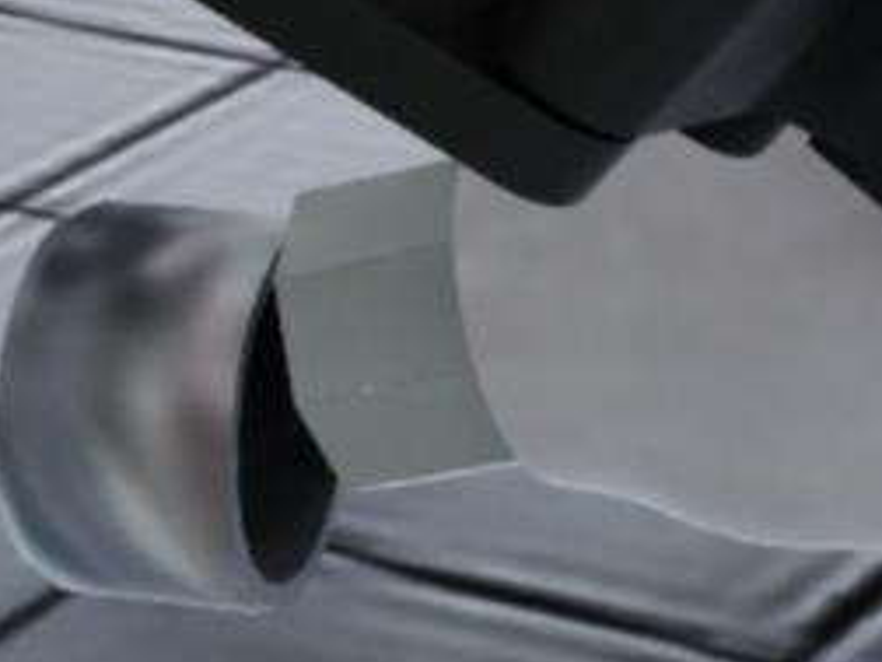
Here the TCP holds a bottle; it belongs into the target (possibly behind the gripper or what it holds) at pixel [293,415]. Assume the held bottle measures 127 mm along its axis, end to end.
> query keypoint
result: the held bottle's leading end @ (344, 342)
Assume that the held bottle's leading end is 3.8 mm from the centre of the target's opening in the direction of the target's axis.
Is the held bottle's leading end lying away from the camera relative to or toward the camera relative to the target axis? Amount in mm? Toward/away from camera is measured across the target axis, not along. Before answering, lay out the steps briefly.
Leading end at (344, 342), target at (293, 415)
Gap along the axis ≈ 3.8 mm
Pushed straight in, it lands at (287, 336)
Its miss has a component of 13.9 px toward the camera
Scale that way ≈ 4.85 px/mm
Offset = 13.9 / 4.85 = 2.9 mm
So: toward, 2.9 mm
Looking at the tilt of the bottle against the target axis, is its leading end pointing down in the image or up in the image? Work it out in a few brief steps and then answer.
Leading end at (344, 342)
30 mm back along its center line: (799, 250)
If it were straight, that would be at (817, 387)
The difference has a component of 132.4 px up in the image
At about 16.66 px/mm, that's 132.4 / 16.66 = 7.9 mm
Its rear end leans asin(7.9 / 30) = 15° that way, so its leading end points down in the image
So: down
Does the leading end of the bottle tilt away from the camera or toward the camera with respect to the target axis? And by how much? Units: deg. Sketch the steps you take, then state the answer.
If it were straight, the bottle would be seen about 73° from end-on
It's seen about 67° from end-on
Its rear end leans 73 - 67 = 6° toward the camera, so its leading end points away from the camera
So: away, 6°
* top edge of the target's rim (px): (310, 245)
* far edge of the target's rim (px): (343, 419)
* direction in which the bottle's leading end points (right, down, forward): [-0.91, 0.19, 0.36]
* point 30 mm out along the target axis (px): (757, 462)
